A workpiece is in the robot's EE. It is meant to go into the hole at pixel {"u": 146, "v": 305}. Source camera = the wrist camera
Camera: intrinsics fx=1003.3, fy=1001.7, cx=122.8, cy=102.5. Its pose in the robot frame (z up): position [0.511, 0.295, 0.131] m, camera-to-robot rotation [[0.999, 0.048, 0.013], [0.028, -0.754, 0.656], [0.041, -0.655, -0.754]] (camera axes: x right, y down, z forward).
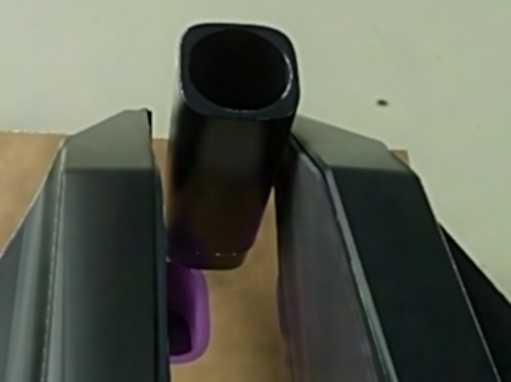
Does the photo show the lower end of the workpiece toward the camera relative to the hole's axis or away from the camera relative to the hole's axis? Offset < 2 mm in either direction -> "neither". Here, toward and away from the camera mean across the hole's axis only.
away

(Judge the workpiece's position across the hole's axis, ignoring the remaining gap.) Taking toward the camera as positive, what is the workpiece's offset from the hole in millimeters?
-6.1 mm

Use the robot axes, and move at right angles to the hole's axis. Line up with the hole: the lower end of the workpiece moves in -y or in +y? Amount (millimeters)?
-y, 5.3 mm

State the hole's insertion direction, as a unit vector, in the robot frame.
[0.00, 0.00, -1.00]

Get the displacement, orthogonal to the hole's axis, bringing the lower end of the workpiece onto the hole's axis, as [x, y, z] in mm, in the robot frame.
[-6.2, -5.3, 0.0]

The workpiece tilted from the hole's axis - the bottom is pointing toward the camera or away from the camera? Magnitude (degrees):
away, 7 degrees

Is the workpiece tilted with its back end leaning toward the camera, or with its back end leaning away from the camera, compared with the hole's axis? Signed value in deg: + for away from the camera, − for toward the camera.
-7

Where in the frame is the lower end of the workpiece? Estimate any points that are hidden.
(204, 234)

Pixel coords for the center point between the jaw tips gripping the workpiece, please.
(225, 101)

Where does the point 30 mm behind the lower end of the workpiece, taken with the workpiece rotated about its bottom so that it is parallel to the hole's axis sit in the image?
(237, 56)

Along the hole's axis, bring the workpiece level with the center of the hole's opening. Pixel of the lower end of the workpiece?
(198, 269)
